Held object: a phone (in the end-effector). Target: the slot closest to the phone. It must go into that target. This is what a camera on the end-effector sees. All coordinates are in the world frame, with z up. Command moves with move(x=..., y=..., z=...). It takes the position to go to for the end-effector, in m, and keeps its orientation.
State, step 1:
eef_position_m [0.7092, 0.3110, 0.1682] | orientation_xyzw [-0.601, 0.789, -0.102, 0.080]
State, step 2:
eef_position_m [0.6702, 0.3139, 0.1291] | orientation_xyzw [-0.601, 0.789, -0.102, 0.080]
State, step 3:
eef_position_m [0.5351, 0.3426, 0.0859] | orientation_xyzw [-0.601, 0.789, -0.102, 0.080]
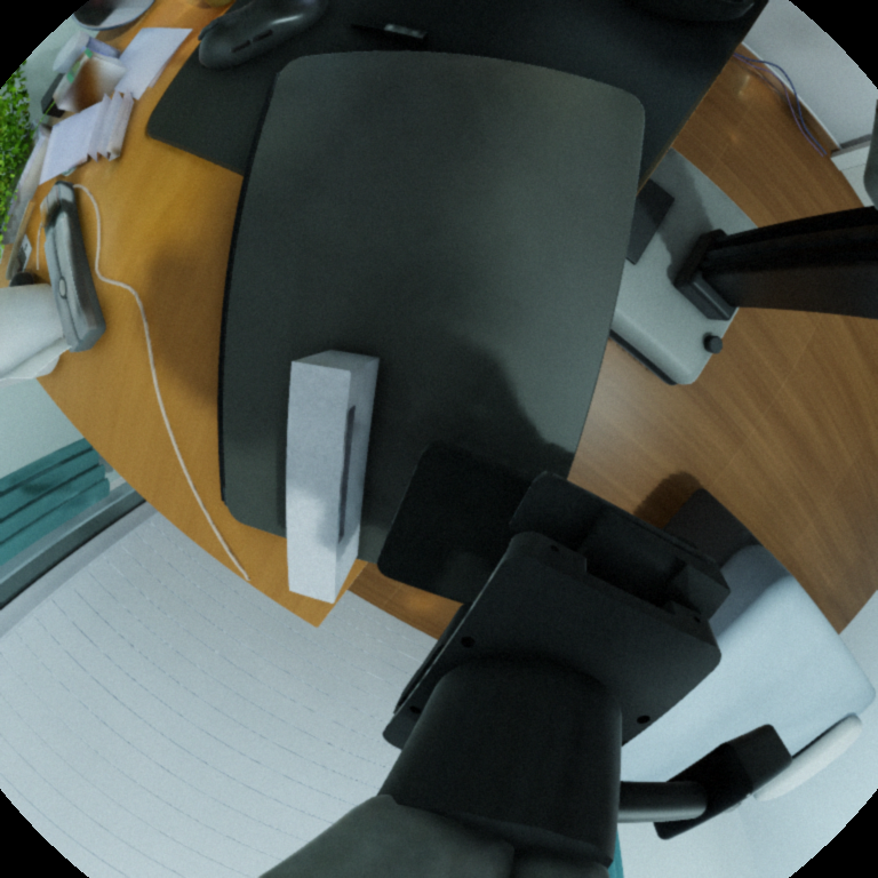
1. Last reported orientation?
[-0.601, 0.789, -0.102, 0.080]
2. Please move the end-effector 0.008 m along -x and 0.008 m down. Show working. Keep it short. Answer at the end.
Now at [0.5351, 0.3426, 0.0859]
Move by [-0.0080, 0.0000, -0.0080]
x: 0.5351 - 0.0080 = 0.5271
y: 0.3426 + 0.0000 = 0.3426
z: 0.0859 - 0.0080 = 0.0779
So: move(x=0.5271, y=0.3426, z=0.0779)
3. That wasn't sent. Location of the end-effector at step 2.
[0.6702, 0.3139, 0.1291]
